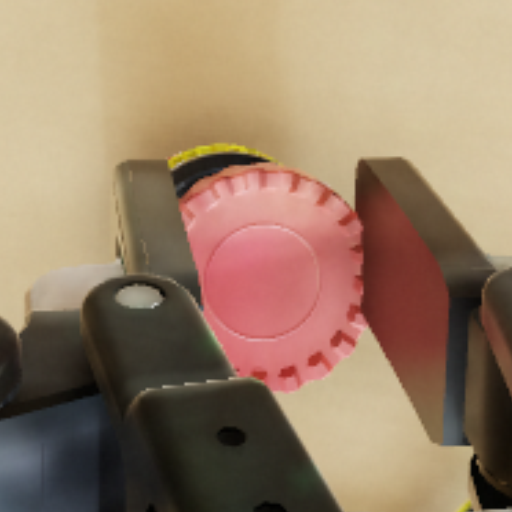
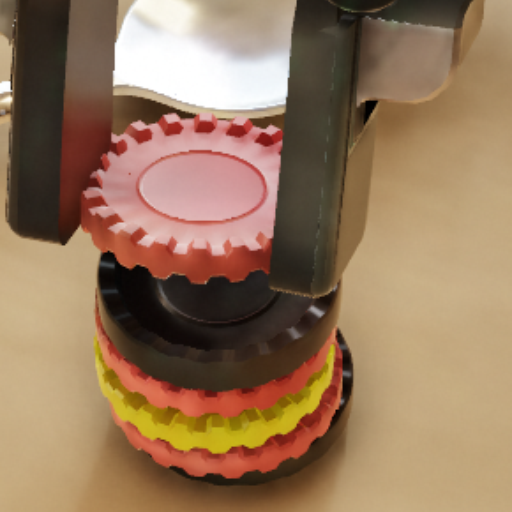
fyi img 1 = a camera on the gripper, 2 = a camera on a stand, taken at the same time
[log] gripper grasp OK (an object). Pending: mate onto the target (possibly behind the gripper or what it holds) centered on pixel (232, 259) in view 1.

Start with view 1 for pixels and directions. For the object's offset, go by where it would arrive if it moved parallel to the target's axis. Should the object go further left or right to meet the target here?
left

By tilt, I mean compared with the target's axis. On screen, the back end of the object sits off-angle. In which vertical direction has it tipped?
Down

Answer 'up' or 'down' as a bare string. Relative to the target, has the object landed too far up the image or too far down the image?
down

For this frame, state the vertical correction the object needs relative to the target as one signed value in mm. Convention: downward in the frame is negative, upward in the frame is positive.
+1.4 mm

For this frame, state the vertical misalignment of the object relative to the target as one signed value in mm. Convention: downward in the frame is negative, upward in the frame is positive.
-1.4 mm
